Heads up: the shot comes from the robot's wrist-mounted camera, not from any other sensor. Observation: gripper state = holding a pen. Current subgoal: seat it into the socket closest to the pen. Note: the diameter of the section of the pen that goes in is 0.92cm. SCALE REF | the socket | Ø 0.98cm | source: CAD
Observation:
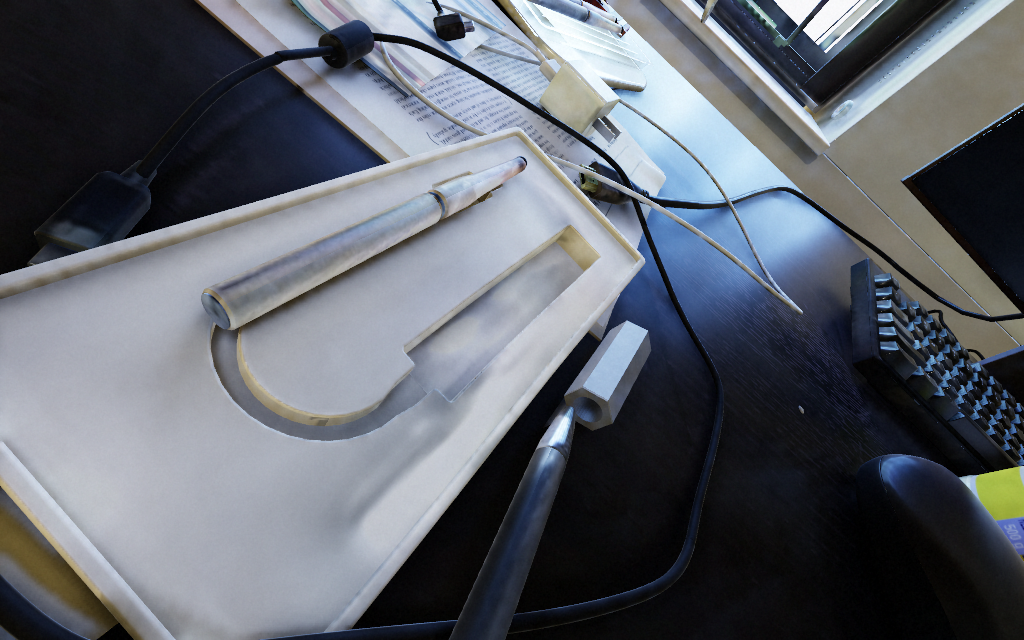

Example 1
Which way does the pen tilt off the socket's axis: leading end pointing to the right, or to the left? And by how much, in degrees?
8° left
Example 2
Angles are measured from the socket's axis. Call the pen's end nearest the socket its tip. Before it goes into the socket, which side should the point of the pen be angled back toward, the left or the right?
It should be angled back toward the right.
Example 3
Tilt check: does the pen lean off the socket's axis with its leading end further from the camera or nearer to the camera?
further
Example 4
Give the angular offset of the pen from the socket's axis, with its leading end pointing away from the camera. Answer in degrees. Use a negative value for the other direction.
8
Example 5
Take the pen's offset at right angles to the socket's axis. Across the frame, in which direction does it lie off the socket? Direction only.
left
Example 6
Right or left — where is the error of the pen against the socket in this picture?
Left
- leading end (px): (569, 411)
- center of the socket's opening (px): (587, 409)
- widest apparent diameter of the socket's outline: 32 px
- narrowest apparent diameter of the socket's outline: 22 px
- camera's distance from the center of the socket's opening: 14.2 cm
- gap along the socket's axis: 4.6 mm
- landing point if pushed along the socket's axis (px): (575, 402)
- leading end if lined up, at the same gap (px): (581, 418)
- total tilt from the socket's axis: 11°
